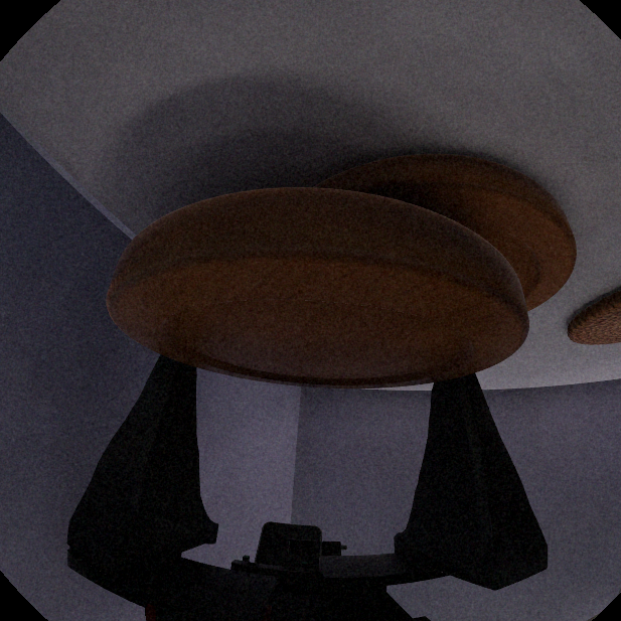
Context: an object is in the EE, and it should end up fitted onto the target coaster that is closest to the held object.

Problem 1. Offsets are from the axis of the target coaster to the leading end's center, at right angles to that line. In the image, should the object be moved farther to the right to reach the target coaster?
Yes

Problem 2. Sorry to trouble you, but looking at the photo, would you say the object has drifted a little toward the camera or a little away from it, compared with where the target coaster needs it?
toward

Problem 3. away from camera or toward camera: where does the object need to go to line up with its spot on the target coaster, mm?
away from camera, 13.0 mm

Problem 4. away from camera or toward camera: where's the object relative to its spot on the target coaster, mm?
toward camera, 13.0 mm

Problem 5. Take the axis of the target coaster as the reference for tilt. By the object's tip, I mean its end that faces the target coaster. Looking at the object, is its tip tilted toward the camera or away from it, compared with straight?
away

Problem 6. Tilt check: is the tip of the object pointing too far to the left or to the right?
left

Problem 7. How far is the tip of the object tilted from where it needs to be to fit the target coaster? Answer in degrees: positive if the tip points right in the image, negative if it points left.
-2°

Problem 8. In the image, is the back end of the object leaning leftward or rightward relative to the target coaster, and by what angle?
Rightward, 2°
